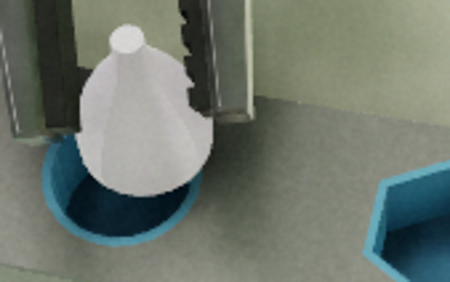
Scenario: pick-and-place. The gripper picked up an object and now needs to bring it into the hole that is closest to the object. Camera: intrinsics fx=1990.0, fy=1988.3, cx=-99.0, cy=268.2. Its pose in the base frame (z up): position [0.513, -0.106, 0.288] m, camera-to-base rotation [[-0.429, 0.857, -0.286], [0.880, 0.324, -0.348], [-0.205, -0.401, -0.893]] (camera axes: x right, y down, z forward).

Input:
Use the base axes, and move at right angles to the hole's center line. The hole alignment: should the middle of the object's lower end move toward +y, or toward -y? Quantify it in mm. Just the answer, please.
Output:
-y, 2.0 mm
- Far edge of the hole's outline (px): (107, 111)

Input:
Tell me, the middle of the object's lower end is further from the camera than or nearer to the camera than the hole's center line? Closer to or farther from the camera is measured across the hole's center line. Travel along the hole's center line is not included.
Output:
Further

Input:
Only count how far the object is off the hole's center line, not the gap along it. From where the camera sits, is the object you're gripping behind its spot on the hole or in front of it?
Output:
Behind

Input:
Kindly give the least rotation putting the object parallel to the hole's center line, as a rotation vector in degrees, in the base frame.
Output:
[-2, 3, 0]

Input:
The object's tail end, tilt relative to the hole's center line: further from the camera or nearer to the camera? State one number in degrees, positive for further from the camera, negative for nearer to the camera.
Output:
4
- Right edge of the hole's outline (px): (191, 156)
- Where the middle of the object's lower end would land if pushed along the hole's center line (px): (147, 147)
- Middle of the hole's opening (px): (121, 172)
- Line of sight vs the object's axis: 32°

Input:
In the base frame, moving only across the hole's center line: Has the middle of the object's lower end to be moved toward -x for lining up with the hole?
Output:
No
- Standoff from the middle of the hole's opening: 2.8 mm
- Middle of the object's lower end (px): (146, 139)
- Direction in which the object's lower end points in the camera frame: [0.21, 0.46, 0.86]

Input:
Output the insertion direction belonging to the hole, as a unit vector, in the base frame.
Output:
[0.00, 0.00, -1.00]

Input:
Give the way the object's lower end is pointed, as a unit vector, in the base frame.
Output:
[0.06, 0.03, -1.00]
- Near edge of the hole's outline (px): (135, 235)
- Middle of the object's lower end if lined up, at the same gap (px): (119, 164)
